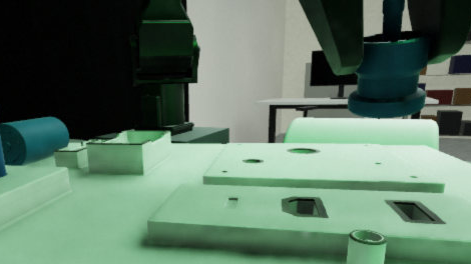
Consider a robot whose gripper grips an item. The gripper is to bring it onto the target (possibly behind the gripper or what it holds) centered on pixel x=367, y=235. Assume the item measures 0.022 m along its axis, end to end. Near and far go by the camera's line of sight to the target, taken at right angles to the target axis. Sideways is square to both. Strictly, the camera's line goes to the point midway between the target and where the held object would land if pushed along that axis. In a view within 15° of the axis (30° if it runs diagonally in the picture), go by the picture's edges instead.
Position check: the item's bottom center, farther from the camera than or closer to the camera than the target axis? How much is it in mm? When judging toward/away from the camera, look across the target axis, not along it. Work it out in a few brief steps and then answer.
Bottom at [384, 108], target at [367, 235]
Gap along the axis ≈ 31.5 mm
Pushed straight on, it lands at [369, 238]
Its miss has a component of 2.9 px closer to the camera
Scale that way ≈ 1.52 px/mm
Offset = 2.9 / 1.52 = 1.9 mm
Answer: Closer, 1.9 mm
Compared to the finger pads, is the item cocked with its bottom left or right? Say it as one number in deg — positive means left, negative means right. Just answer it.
1
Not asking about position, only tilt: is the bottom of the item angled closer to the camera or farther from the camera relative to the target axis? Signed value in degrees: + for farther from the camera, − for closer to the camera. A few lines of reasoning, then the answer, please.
If it were straight, the item would be seen about 86° from end-on
It's seen about 72° from end-on
Its tail end leans 86 - 72 = 14° closer to the camera, so its bottom points farther from the camera
Answer: 14
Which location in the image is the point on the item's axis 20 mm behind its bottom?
[393, 9]
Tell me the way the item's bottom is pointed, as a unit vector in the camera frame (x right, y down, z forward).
[0.16, 0.88, 0.45]
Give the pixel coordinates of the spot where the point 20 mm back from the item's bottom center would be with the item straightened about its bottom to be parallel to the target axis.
[395, 10]
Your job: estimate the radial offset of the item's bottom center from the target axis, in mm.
1.9 mm
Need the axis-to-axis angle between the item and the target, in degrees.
14 deg
